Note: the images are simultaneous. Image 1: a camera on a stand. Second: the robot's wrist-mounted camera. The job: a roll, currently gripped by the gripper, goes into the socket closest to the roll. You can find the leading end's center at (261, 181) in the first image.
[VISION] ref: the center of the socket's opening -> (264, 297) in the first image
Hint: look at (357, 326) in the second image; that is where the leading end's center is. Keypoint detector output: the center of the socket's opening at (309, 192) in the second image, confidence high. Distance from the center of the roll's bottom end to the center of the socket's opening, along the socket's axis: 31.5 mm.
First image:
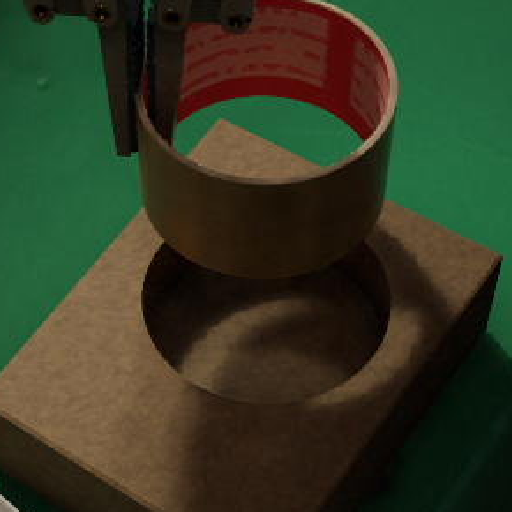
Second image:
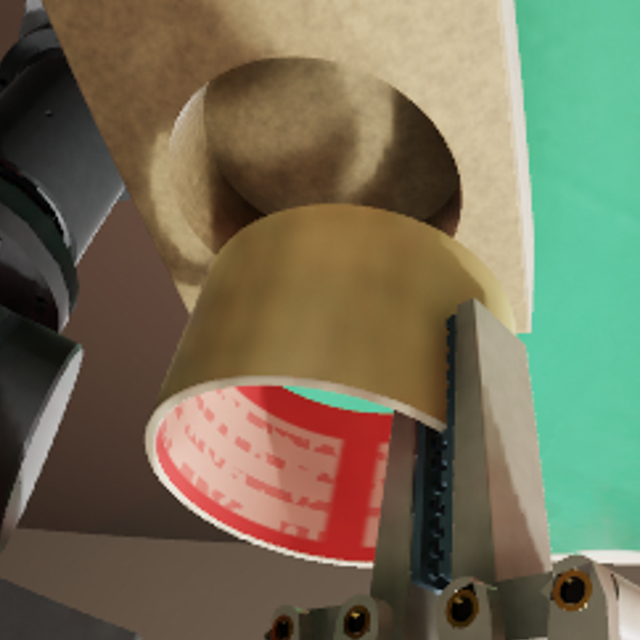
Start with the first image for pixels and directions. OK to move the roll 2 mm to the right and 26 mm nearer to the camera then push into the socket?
Yes. It's already straight, so go ahead.
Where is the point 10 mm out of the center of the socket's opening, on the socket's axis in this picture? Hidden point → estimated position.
(265, 280)
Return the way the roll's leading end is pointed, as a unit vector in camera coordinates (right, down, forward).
[0.13, 0.60, 0.79]
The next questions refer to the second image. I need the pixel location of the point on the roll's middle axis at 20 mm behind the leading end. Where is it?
(343, 387)
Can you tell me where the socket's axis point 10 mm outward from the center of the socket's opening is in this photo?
(300, 215)
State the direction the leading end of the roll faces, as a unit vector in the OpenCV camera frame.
[0.11, -0.78, 0.61]
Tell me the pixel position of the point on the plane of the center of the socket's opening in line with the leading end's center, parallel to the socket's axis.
(377, 246)
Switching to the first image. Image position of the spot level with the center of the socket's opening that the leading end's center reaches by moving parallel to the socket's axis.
(260, 236)
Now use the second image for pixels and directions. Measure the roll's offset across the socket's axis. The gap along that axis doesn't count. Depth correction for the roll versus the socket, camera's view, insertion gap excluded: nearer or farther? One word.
nearer
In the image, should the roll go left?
Yes
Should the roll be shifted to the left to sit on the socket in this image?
Yes
